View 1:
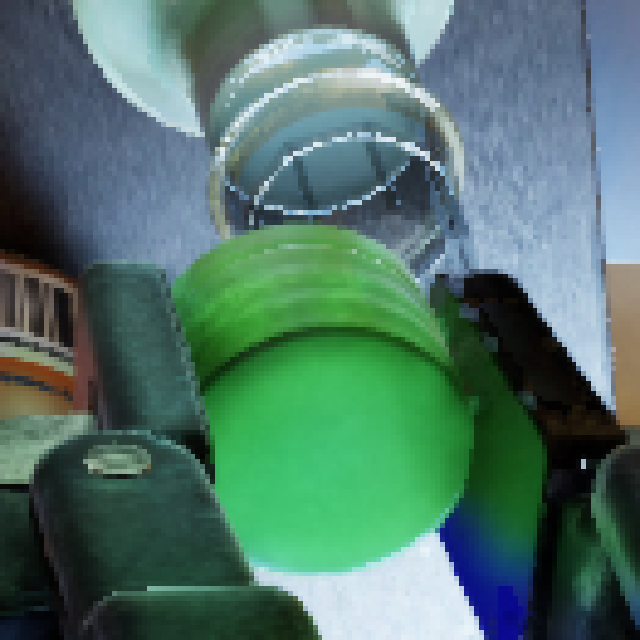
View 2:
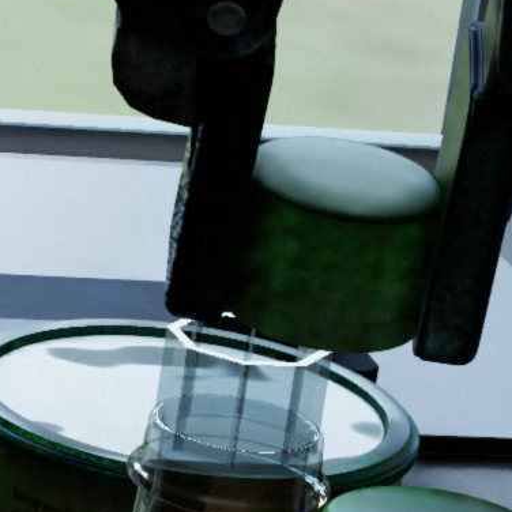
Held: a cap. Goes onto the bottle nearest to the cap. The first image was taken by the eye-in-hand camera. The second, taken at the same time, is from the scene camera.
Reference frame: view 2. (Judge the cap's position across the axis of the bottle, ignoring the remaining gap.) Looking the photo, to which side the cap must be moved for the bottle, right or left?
Left
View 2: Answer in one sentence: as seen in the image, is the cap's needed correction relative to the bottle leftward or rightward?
Its needed correction is leftward.
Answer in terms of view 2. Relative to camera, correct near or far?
Near
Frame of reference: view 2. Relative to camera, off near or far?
Far
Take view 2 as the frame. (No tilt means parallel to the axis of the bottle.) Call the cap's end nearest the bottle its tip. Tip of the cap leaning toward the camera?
No
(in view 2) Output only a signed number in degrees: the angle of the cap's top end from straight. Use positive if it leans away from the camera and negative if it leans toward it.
-6.9
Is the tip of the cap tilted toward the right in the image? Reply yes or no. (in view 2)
no
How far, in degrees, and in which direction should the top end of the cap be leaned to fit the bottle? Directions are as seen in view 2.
1.7° to the left
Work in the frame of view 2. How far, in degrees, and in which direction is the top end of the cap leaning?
1.7° to the right
